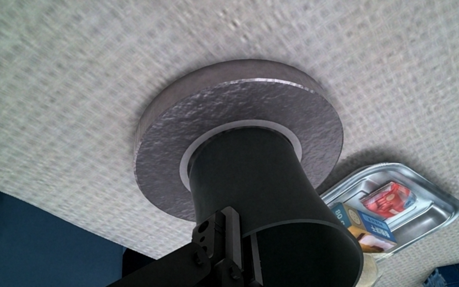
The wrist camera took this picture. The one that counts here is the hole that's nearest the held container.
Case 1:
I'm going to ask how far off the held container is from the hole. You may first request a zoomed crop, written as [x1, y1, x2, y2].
[140, 47, 380, 287]
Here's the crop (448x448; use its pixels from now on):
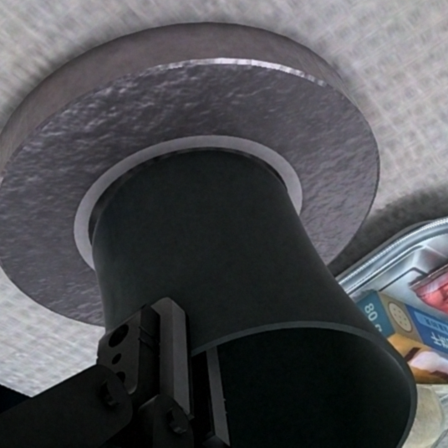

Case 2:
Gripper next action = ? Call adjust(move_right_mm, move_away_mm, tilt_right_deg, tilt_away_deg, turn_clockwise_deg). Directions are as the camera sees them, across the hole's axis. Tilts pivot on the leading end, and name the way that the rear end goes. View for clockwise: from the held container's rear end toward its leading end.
adjust(-0.1, 1.2, -4, 13, 0)
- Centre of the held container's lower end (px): [194, 238]
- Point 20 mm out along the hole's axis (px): [199, 261]
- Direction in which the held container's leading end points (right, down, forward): [-0.19, -0.51, 0.84]
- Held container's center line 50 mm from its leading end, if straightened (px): [222, 349]
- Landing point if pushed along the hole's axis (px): [189, 220]
